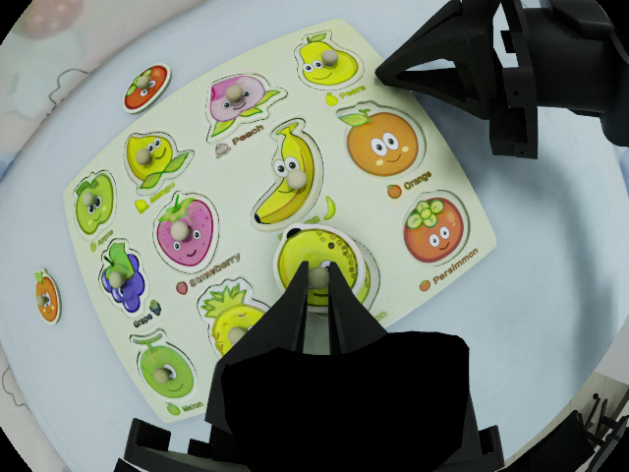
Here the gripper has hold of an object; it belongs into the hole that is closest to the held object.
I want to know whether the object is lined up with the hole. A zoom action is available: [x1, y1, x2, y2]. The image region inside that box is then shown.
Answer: [200, 90, 450, 340]
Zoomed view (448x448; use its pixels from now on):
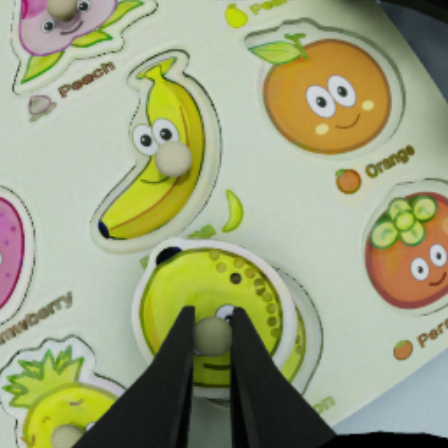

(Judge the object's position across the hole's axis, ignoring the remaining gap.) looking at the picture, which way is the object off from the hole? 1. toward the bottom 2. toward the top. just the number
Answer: 2

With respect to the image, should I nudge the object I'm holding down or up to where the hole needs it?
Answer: down

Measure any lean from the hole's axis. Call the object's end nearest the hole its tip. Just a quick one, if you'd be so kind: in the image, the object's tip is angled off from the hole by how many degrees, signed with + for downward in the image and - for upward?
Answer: -15.6°

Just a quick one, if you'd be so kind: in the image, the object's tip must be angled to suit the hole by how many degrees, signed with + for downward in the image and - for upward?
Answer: +15.6°

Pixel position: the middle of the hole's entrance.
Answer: (248, 338)

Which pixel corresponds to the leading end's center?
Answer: (213, 321)

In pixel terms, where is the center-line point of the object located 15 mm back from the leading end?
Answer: (213, 339)

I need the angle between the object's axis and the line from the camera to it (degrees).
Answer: 20.2°

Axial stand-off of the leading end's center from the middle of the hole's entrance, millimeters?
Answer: Can't tell exactly when looking along the axis: roughly 0 to 13 mm. A look from the side would settle it.

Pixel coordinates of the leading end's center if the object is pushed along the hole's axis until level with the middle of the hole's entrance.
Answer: (212, 318)
